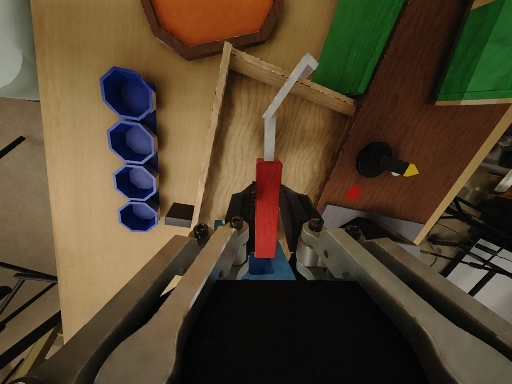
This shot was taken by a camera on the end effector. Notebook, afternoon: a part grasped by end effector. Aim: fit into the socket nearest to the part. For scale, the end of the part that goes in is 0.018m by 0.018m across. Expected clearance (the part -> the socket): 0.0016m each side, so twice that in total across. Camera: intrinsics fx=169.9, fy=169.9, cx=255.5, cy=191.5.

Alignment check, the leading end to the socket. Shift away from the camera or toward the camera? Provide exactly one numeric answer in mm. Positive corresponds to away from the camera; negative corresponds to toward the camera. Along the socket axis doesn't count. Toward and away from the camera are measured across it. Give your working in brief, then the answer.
Leading end at (264, 251), socket at (260, 264)
Gap along the axis ≈ 6.6 mm
Pushed straight in, it lands at (263, 257)
Its miss has a component of 7.3 px away from the camera
Scale that way ≈ 0.83 px/mm
Offset = 7.3 / 0.83 = 8.8 mm
=> -8.8

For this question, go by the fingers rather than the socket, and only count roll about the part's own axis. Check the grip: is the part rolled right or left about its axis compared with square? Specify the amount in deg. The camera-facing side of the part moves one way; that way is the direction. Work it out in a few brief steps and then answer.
Across its leading end, its midline runs from (254, 251) to (274, 251)
Square in the fingers, that would run from (254, 251) to (274, 252)
So it's rolled about 2° right
=> Right, 2 degrees

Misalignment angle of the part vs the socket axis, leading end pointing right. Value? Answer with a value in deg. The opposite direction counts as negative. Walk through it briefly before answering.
Leading end at (264, 251)
50 mm back along its center line: (266, 200)
If it were straight, that would be at (273, 201)
The difference has a component of 6.8 px left
At about 1.28 px/mm, that's 6.8 / 1.28 = 5.3 mm
Its rear end leans asin(5.3 / 50) = 6° that way, so its leading end points right
=> 6

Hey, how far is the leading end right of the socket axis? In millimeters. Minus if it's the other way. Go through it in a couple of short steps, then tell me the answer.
Leading end at (264, 251), socket at (260, 264)
Gap along the axis ≈ 6.6 mm
Pushed straight in, it lands at (263, 257)
Its miss has a component of 2.5 px right
Scale that way ≈ 1.14 px/mm
Offset = 2.5 / 1.14 = 2.2 mm
=> 2.2

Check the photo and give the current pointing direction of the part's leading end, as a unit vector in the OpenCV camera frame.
[-0.01, 0.93, 0.37]

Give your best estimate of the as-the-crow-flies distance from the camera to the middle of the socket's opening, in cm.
15.9 cm

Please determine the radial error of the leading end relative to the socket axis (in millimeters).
9.1 mm
